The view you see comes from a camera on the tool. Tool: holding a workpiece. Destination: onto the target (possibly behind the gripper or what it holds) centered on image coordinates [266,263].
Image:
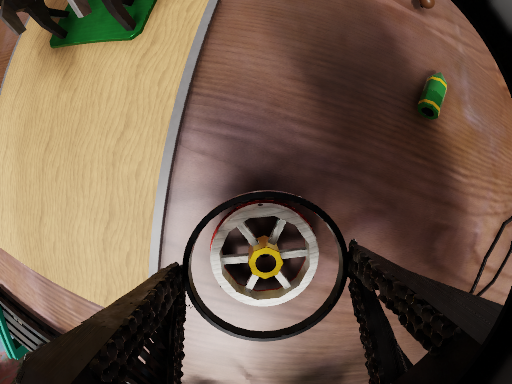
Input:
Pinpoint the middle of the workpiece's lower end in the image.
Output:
x=266, y=272
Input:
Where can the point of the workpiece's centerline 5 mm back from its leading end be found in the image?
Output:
x=267, y=276
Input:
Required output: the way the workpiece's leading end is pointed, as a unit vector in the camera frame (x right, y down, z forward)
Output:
[-0.02, -0.08, 1.00]
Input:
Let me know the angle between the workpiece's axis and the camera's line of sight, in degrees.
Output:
24.8 degrees
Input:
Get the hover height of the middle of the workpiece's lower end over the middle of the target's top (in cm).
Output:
3.0 cm
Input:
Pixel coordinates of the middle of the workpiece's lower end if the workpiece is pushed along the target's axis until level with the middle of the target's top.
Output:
x=262, y=250
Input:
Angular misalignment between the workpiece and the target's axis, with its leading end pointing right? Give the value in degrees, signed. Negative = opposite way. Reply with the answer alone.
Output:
0.1
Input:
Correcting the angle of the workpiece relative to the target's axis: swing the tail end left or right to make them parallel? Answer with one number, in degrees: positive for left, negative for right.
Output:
-0.1
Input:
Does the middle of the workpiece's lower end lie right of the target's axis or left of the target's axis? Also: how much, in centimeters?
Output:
0.0 cm
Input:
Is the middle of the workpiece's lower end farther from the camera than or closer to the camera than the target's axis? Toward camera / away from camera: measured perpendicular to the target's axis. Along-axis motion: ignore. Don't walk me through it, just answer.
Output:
Closer
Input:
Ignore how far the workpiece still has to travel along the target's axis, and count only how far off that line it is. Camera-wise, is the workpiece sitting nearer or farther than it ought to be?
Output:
nearer
